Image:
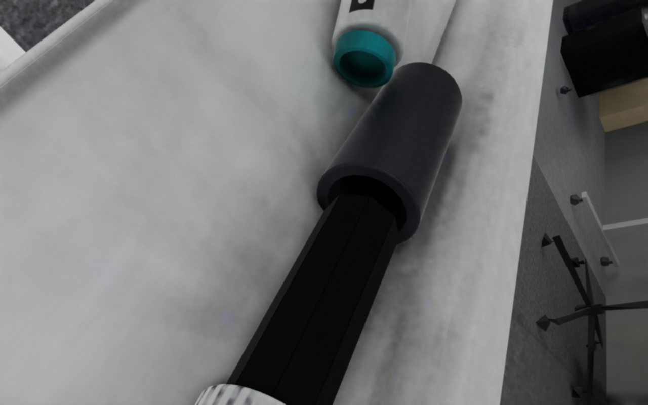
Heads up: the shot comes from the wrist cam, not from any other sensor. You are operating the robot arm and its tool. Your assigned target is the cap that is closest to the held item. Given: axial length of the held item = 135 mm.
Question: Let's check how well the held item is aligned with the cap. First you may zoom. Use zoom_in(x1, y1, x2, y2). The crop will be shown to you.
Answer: zoom_in(180, 25, 560, 405)
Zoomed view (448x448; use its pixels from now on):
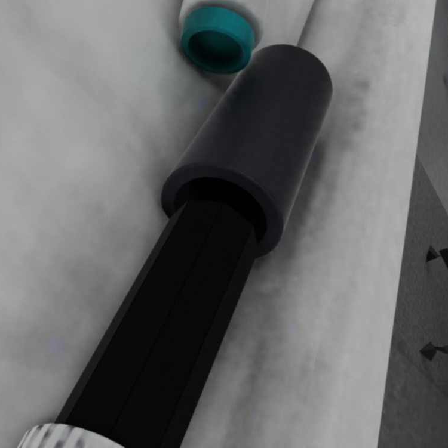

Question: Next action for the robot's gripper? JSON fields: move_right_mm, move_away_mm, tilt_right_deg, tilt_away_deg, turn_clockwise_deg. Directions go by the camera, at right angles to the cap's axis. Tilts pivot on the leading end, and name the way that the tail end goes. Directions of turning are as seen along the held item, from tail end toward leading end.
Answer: {"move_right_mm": -0.5, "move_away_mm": 1.6, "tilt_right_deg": -1, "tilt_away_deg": 0, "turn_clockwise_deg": 0}
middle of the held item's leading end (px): [213, 234]
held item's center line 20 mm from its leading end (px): [163, 338]
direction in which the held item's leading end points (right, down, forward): [0.37, -0.63, 0.68]
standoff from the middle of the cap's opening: 5.8 mm
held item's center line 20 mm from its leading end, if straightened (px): [161, 338]
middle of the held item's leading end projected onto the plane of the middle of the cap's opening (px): [226, 209]
